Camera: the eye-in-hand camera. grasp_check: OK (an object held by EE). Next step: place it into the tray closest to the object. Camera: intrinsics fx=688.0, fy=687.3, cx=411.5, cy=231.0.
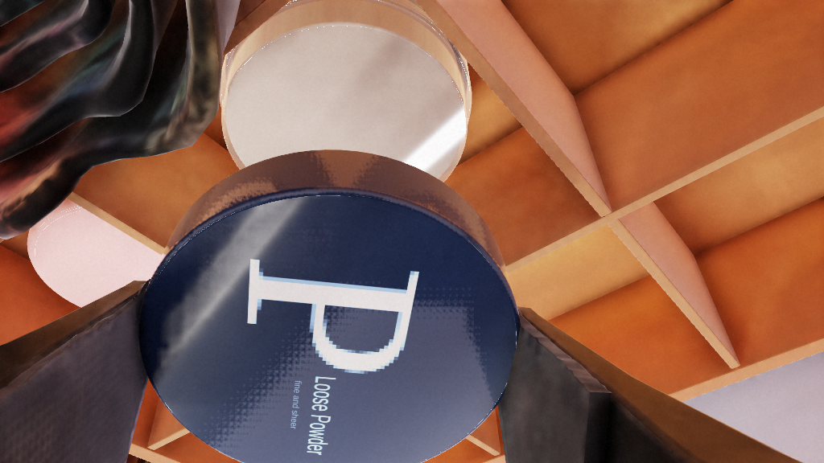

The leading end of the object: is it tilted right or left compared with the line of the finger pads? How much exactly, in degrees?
0 degrees
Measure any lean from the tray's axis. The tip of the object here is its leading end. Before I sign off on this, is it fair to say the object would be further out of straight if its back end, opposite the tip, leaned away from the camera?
No
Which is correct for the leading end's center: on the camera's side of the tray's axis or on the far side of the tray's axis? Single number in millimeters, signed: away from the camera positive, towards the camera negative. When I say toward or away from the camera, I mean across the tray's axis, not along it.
0
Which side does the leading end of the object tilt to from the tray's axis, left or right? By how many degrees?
right, 1 degree
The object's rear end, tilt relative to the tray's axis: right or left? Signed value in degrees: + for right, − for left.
-1
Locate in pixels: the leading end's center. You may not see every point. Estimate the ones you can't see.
(336, 305)
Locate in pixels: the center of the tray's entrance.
(344, 204)
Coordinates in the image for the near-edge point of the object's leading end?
(344, 149)
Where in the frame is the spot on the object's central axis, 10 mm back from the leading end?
(334, 341)
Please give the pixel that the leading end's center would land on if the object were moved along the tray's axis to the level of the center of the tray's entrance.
(341, 203)
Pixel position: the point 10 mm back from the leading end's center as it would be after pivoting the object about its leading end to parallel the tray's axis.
(334, 351)
